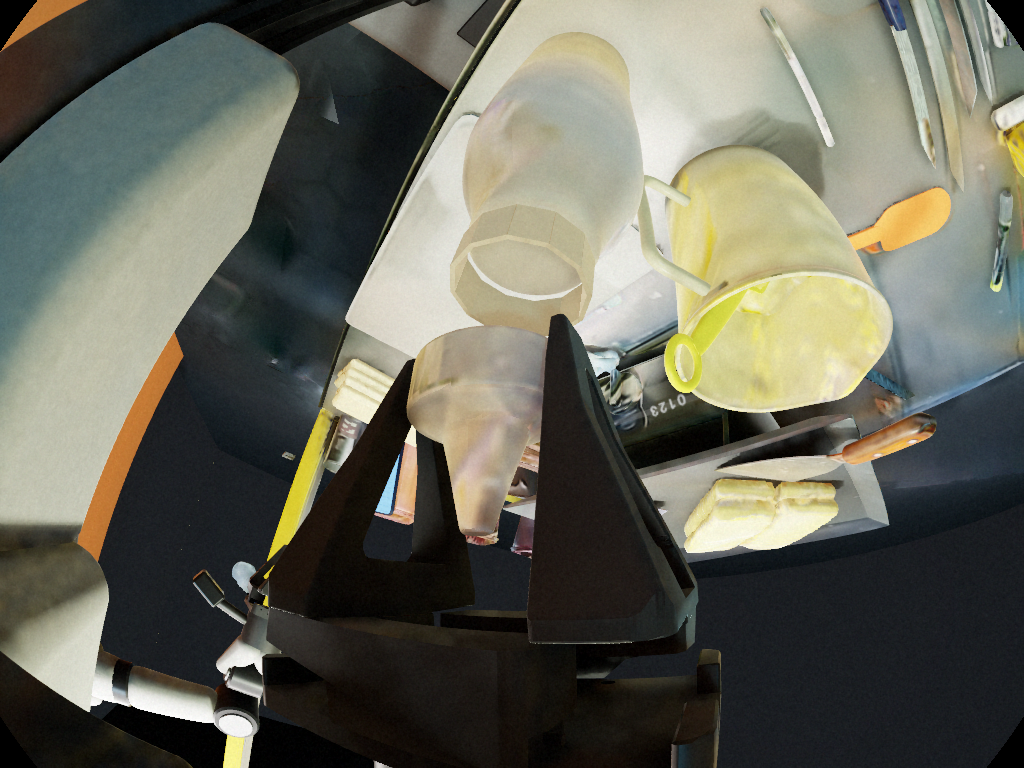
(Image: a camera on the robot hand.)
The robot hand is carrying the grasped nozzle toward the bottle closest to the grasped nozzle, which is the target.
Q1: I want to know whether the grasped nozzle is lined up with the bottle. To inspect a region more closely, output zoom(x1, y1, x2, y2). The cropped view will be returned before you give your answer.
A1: zoom(260, 130, 680, 550)
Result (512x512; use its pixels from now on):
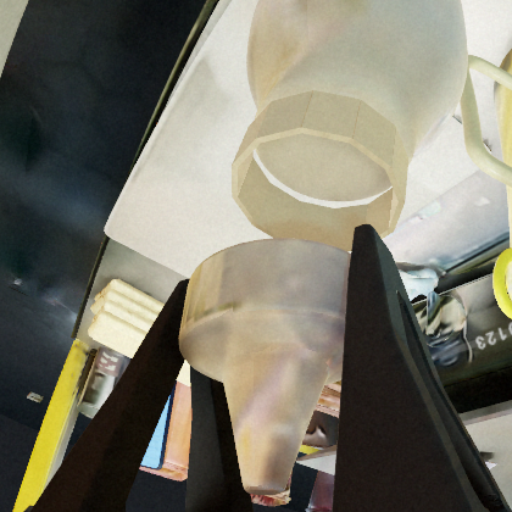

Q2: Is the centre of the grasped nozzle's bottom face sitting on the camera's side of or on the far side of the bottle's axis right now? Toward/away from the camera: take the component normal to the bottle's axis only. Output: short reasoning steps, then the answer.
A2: Leading end at (282, 291), bottle at (315, 198)
Gap along the axis ≈ 14.6 mm
Pushed straight on, it lands at (295, 243)
Its miss has a component of 48.5 px away from the camera
Scale that way ≈ 2.77 px/mm
Offset = 48.5 / 2.77 = 17.5 mm
Answer: Far side

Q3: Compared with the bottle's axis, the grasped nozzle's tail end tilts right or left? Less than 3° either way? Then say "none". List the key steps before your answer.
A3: Leading end at (282, 291)
30 mm back along its center line: (277, 415)
If it were straight, that would be at (252, 412)
The difference has a component of 25.2 px right
At about 4.92 px/mm, that's 25.2 / 4.92 = 5.1 mm
Its tail end leans asin(5.1 / 30) = 10° that way, so its leading end points left
Answer: Right

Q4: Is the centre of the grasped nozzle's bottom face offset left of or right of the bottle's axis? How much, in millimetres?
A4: Left, 1.8 mm

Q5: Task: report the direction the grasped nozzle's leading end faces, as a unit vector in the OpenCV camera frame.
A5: [0.01, -0.85, 0.52]

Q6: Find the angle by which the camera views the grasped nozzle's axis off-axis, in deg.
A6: 57°

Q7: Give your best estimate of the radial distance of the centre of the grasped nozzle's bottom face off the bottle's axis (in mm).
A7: 17.6 mm
